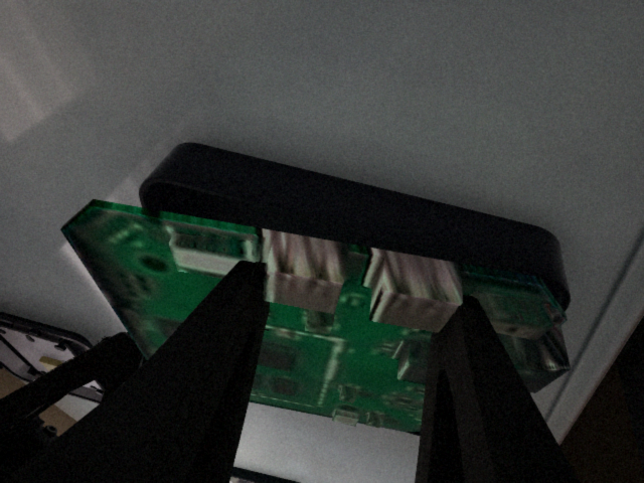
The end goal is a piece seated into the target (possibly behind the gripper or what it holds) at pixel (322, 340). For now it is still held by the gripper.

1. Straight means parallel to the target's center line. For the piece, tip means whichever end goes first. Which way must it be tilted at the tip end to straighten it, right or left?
right
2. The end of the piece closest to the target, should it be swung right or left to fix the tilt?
It should be swung right.
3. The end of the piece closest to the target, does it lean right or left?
It leans left.
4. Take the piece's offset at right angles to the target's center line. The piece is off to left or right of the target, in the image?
Left
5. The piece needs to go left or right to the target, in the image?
Right
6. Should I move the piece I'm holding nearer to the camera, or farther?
I should move it farther.
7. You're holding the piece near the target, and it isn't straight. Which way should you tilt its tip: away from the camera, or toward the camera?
away
